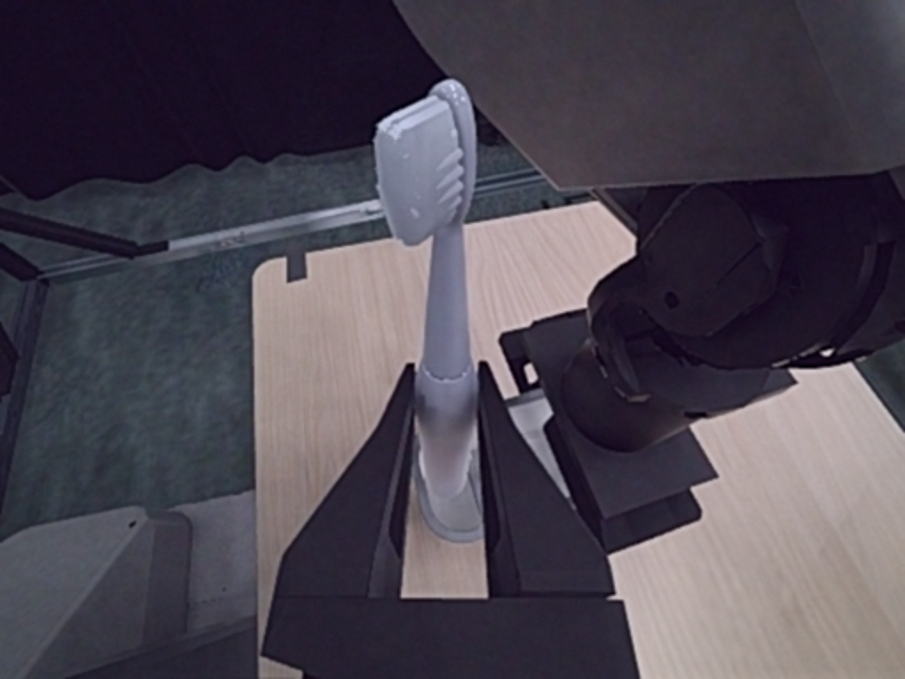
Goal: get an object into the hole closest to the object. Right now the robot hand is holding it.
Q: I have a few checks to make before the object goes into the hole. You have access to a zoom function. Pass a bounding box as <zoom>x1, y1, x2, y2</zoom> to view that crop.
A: <zoom>330, 400, 550, 620</zoom>
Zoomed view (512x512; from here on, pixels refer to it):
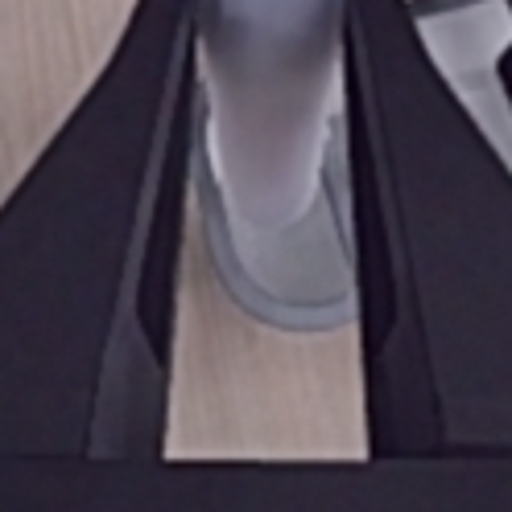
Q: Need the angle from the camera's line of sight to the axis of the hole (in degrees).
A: 9
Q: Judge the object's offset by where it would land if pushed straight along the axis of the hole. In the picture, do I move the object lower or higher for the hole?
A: Move it higher in the picture.
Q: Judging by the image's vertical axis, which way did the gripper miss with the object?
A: Down
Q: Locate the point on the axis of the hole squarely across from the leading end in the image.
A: (270, 175)
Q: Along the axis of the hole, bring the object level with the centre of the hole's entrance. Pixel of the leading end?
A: (269, 189)
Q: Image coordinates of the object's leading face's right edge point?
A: (315, 182)
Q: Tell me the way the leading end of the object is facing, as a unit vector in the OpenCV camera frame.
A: [-0.02, 0.54, 0.84]
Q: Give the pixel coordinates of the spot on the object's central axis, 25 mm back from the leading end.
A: (269, 156)
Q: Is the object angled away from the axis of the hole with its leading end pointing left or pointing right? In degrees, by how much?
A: 1° left
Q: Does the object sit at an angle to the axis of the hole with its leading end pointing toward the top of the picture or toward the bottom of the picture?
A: Down
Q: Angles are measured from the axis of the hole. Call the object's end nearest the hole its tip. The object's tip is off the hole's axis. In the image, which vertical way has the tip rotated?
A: Down
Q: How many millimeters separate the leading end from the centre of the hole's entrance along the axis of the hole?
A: Hard to tell from nearly end-on: roughly 8 to 37 mm. A side view would help.
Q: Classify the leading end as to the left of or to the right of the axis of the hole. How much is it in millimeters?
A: 0.2 mm left
